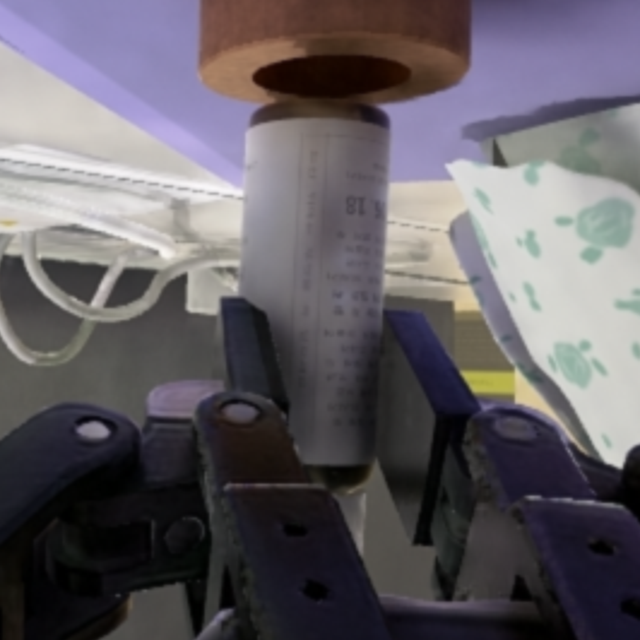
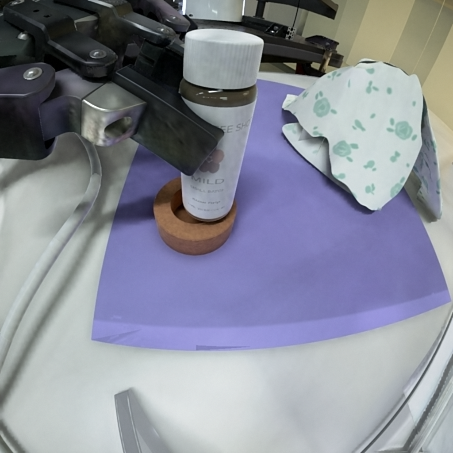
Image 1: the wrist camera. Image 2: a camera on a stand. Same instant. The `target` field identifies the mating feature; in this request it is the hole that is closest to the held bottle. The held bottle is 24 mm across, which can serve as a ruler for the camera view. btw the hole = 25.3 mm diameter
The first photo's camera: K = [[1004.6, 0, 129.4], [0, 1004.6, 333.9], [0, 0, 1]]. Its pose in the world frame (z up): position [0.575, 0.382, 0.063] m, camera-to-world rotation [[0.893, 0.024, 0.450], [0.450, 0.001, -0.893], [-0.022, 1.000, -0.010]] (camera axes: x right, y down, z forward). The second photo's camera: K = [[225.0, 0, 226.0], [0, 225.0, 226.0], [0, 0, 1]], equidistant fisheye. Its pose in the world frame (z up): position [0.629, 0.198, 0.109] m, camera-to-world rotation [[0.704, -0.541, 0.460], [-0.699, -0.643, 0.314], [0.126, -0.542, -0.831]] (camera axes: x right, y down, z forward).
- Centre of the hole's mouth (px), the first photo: (330, 77)
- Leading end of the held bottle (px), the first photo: (319, 112)
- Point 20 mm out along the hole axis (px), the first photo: (328, 200)
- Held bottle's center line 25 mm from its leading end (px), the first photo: (311, 260)
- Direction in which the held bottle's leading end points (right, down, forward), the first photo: [0.05, -1.00, 0.01]
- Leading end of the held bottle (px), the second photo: (207, 202)
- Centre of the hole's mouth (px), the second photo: (195, 203)
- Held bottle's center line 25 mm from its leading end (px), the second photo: (210, 165)
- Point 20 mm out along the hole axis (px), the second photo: (196, 174)
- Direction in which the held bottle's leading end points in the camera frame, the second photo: [-0.12, 0.52, 0.85]
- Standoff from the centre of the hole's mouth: 4 mm
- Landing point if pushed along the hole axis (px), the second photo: (207, 207)
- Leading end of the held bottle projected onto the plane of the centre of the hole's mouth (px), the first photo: (319, 87)
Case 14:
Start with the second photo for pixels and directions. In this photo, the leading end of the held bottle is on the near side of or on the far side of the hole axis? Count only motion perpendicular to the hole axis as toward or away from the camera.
Near side
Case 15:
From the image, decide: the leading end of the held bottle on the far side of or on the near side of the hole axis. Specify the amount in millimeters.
Near side, 3 mm
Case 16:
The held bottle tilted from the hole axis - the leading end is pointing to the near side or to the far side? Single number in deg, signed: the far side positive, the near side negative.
2
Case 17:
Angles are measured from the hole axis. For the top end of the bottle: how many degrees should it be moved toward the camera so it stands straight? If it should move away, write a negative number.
-2°
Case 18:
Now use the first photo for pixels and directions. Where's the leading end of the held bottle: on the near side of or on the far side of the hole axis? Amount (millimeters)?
Far side, 6 mm
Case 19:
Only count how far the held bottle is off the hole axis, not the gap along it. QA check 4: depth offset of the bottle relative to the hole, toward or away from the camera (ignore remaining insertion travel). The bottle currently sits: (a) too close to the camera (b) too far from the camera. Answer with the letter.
b
